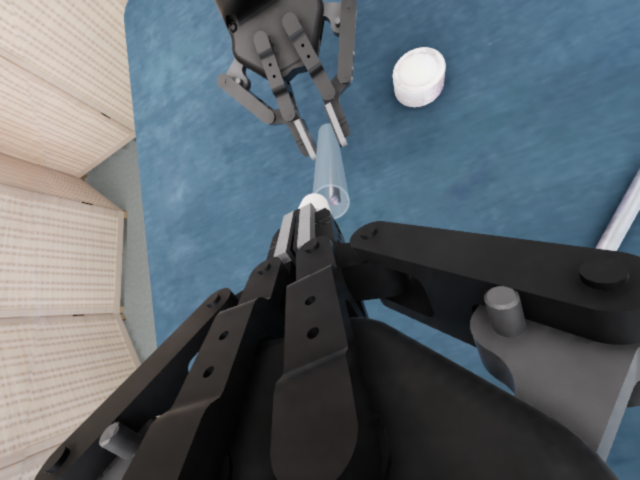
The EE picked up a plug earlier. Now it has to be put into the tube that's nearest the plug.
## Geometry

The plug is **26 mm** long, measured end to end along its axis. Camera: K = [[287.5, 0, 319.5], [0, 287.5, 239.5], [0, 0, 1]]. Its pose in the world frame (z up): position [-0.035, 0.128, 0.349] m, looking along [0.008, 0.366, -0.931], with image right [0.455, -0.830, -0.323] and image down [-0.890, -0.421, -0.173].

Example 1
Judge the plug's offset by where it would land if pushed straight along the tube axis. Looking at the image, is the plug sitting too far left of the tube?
Yes

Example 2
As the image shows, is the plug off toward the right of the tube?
No

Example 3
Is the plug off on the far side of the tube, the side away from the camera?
Yes

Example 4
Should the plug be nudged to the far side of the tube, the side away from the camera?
No

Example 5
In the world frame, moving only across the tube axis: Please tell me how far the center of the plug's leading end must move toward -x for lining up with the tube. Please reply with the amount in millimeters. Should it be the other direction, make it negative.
-4.9

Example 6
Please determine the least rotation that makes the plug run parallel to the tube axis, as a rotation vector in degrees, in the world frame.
[0, -1, 0]

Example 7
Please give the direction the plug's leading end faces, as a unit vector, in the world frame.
[0.45, 0.52, -0.73]

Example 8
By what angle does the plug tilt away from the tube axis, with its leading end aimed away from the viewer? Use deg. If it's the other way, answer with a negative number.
1

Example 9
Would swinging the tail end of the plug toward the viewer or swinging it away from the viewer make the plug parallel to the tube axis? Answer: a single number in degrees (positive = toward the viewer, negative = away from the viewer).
-1

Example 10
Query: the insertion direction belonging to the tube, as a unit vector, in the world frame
[0.47, 0.52, -0.72]
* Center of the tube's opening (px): (330, 202)
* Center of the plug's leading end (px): (314, 206)
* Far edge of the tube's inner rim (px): (330, 218)
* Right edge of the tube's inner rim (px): (347, 203)
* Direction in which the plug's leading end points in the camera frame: [0.01, -0.49, 0.87]
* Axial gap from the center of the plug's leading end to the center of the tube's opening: 1.7 mm
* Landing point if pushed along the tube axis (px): (314, 204)
